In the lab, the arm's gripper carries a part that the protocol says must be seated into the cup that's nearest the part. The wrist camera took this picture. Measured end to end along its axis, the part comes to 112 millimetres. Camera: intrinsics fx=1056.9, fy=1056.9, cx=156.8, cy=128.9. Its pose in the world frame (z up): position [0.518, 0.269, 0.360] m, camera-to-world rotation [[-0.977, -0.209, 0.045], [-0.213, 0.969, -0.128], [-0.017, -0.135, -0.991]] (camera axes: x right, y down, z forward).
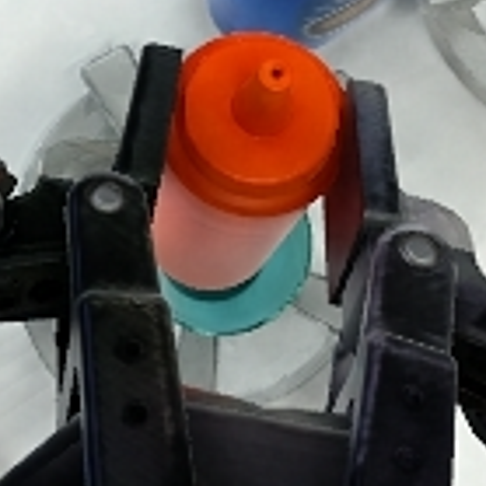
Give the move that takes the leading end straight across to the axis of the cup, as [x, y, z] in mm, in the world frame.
[-4.2, 3.9, 0.0]
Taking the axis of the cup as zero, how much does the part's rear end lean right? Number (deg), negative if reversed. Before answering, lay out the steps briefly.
Leading end at (208, 222)
50 mm back along its center line: (231, 172)
If it were straight, that would be at (216, 211)
The difference has a component of 16.4 px right
At about 4.74 px/mm, that's 16.4 / 4.74 = 3.5 mm
Its rear end leans asin(3.5 / 50) = 4° that way, so its leading end points left
=> 4
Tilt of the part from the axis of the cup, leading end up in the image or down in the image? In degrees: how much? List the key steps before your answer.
Leading end at (208, 222)
50 mm back along its center line: (231, 172)
If it were straight, that would be at (216, 211)
The difference has a component of 39.4 px up in the image
At about 4.73 px/mm, that's 39.4 / 4.73 = 8.3 mm
Its rear end leans asin(8.3 / 50) = 10° that way, so its leading end points down in the image
=> 10° down
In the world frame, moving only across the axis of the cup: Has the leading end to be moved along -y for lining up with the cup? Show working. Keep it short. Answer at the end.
Move right ≈ 3.3 mm, along [-0.98, -0.21, 0.00]
Move down in the image ≈ 4.8 mm, along [-0.21, 0.98, 0.00]
y: 3.3 × -0.21 + 4.8 × 0.98 = 4.0 mm
=> No
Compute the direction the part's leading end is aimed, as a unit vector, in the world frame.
[0.03, 0.18, -0.98]
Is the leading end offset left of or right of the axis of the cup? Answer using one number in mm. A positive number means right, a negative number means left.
-3.3
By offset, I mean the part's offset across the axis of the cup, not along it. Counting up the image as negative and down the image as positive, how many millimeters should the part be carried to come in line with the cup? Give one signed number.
+4.8 mm
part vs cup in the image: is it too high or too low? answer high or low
high
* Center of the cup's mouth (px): (220, 242)
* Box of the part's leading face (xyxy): [140, 157, 276, 290]
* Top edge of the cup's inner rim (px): (219, 154)
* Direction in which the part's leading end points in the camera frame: [-0.05, 0.30, 0.95]
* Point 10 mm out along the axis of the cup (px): (222, 241)
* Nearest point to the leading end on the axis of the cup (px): (221, 241)
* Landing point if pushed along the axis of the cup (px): (207, 224)
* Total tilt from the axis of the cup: 10°
